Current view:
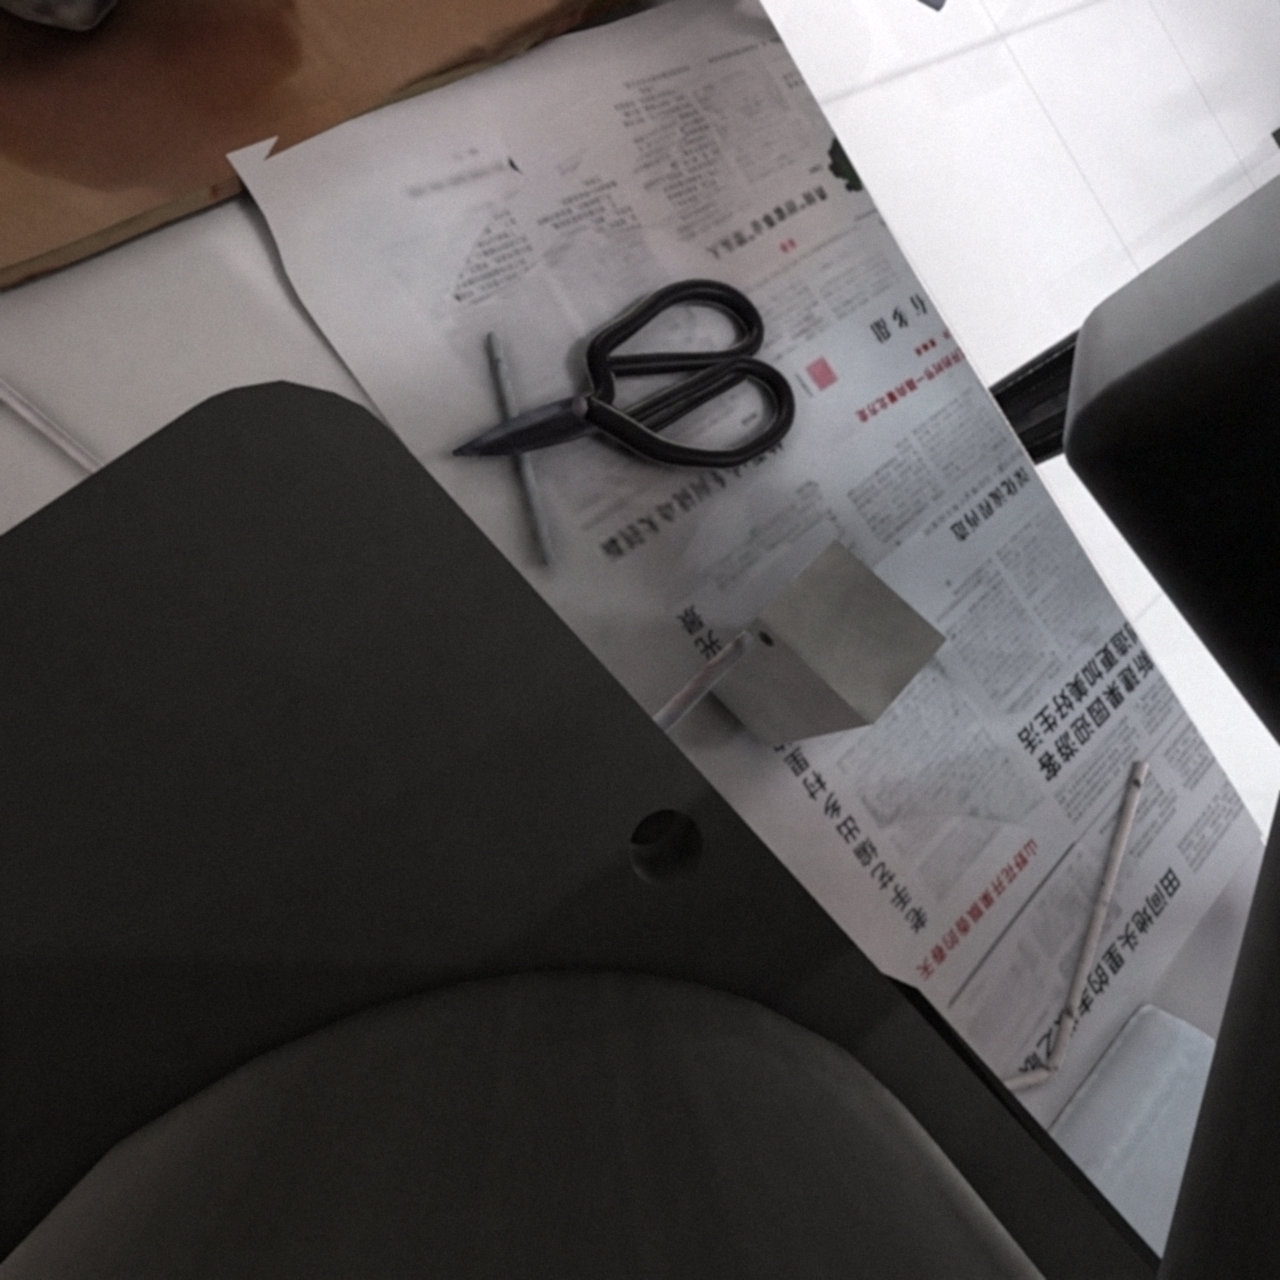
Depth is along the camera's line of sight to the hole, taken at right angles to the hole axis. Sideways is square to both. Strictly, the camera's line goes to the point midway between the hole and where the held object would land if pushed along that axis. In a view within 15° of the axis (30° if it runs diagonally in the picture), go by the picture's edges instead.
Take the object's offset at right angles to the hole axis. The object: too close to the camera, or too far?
Too close
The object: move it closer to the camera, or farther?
Farther
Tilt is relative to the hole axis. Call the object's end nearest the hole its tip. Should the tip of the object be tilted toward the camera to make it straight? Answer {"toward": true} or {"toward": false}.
{"toward": false}
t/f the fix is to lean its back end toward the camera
true
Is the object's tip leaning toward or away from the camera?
It's leaning toward the camera.
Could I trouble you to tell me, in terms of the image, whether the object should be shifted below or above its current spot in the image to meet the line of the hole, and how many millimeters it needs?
Below, 3.4 mm
